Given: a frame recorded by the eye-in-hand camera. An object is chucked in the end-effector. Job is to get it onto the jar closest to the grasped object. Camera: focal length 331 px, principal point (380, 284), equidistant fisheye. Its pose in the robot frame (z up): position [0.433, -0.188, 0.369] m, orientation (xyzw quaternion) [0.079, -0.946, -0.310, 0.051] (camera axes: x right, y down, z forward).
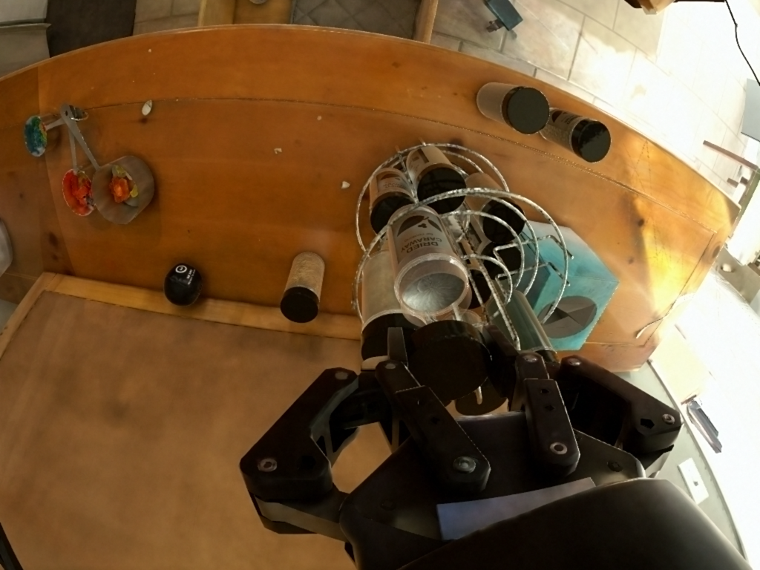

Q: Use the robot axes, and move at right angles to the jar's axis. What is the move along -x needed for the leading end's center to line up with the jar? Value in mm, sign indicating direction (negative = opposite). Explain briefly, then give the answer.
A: Move right ≈ 3.6 mm, along [-0.88, -0.47, 0.00]
Move farther from the camera ≈ -10.7 mm, along [-0.47, 0.88, 0.00]
x: 3.6 × -0.88 + -10.7 × -0.47 = 1.9 mm
Answer: -1.9

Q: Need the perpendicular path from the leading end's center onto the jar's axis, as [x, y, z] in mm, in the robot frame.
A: [1.8, -11.1, 0.0]

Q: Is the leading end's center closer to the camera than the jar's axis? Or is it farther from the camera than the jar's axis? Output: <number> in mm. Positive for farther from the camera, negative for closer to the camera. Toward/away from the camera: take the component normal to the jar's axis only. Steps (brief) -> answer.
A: Leading end at (443, 355), jar at (436, 301)
Gap along the axis ≈ 28.8 mm
Pushed straight on, it lands at (434, 317)
Its miss has a component of 14.2 px farther from the camera
Scale that way ≈ 1.33 px/mm
Offset = 14.2 / 1.33 = 10.7 mm
Answer: +10.7

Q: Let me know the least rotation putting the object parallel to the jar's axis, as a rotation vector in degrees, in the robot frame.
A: [-7, -3, 0]

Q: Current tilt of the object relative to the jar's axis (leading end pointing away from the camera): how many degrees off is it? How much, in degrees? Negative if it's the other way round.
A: +8

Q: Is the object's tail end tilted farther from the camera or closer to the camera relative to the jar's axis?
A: closer

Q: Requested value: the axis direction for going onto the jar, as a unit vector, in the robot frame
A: [0.00, 0.00, -1.00]
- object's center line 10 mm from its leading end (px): (447, 368)
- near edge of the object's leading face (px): (434, 321)
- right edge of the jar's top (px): (472, 291)
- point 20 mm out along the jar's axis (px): (443, 327)
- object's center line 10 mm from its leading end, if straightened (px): (447, 370)
